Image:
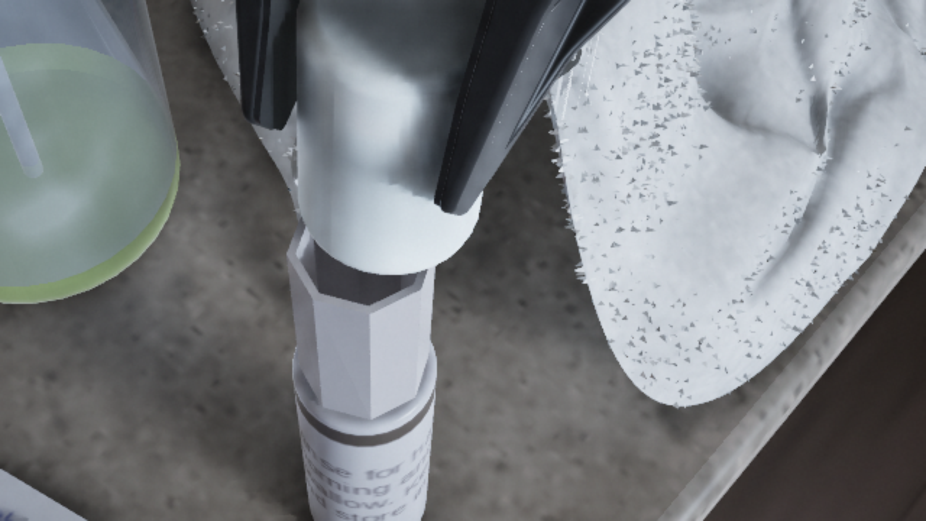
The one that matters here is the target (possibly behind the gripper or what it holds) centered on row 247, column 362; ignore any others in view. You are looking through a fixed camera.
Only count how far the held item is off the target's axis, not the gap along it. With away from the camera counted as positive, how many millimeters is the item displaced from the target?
6.7 mm

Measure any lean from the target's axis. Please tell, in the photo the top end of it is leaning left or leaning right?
right

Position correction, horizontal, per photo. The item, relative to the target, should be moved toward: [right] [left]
Left

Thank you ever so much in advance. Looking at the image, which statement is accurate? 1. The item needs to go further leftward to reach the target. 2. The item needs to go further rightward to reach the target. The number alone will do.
1

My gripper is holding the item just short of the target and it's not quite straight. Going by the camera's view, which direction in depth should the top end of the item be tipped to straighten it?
Toward the camera
